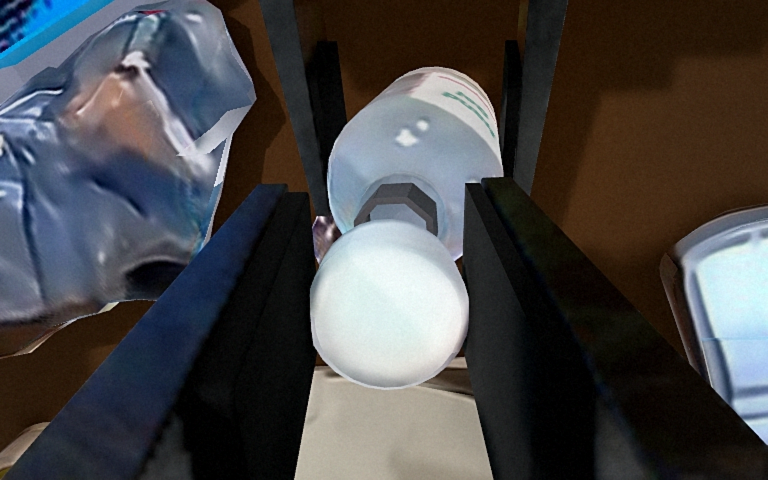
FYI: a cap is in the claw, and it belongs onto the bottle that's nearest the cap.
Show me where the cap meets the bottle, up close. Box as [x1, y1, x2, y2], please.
[280, 120, 540, 380]
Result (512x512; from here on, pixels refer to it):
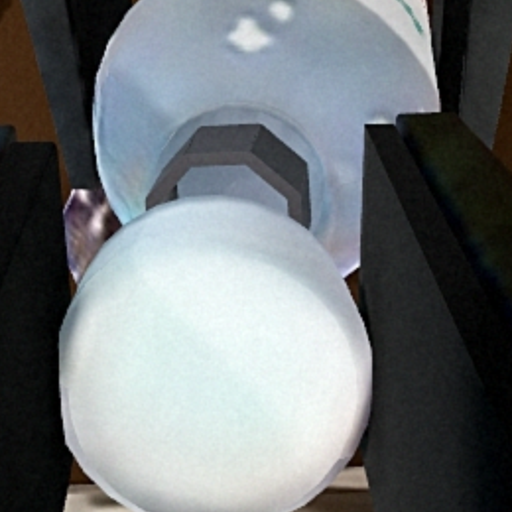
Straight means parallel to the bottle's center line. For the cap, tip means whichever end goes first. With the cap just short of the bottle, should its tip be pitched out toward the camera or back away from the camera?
Out toward the camera
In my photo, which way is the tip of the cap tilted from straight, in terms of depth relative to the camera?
Away from the camera
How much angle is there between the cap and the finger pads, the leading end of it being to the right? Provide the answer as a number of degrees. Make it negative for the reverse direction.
0
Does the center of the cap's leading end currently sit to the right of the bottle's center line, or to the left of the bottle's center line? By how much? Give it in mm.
2.0 mm right
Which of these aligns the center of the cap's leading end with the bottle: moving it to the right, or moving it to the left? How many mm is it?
2.0 mm left
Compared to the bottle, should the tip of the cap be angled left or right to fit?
Right.
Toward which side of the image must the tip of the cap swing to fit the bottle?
Right
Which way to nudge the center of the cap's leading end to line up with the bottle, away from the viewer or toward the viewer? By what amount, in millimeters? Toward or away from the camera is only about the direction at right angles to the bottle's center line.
3.3 mm away
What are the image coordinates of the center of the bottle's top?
[224, 228]
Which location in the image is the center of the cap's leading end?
[212, 333]
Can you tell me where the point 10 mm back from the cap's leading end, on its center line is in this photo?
[212, 379]
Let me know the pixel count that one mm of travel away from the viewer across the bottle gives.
8.9
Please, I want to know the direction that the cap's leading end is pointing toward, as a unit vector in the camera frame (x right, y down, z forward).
[0.01, -0.23, 0.97]
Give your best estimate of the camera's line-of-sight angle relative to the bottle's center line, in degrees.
25
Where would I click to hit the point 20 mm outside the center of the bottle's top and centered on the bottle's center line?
[191, 320]
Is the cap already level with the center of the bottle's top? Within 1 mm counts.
No
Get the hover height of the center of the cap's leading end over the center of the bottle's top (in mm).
26.5
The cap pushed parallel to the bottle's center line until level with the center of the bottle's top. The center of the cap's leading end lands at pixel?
[252, 205]
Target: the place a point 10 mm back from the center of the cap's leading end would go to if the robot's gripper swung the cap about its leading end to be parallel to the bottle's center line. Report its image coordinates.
[190, 402]
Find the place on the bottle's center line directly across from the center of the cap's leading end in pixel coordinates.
[177, 359]
